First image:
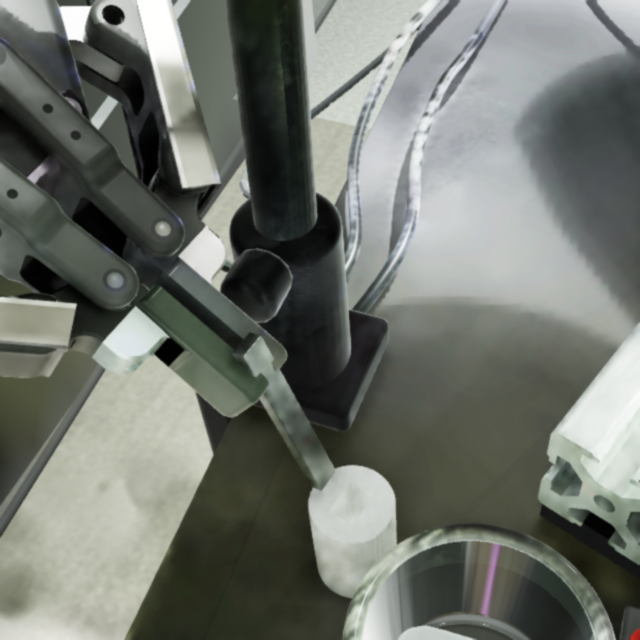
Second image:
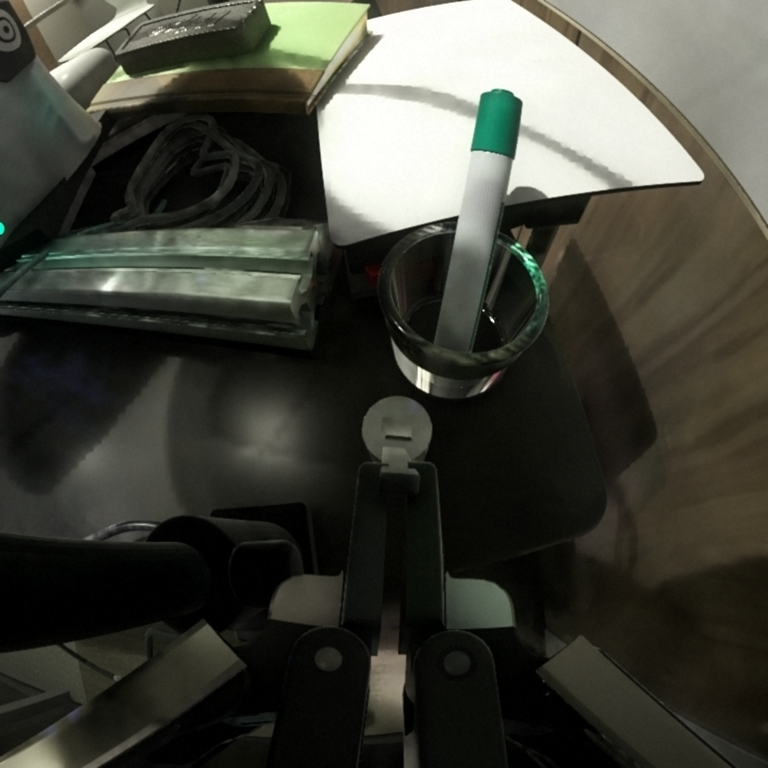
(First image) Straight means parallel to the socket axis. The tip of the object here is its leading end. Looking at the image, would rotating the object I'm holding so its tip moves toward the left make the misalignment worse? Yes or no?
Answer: No

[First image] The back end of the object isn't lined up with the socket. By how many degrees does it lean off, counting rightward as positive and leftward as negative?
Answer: -15°

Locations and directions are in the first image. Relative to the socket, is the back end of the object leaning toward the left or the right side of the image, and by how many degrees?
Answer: Toward the left side, 15 degrees

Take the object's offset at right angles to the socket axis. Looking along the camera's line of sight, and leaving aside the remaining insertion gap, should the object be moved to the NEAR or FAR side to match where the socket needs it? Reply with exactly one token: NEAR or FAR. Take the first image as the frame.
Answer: NEAR

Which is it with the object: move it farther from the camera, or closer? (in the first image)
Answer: Move it closer to the camera, 6 mm.

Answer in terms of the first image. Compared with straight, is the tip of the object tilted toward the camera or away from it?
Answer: The tip is tilted 8° toward the camera.

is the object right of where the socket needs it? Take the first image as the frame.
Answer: no
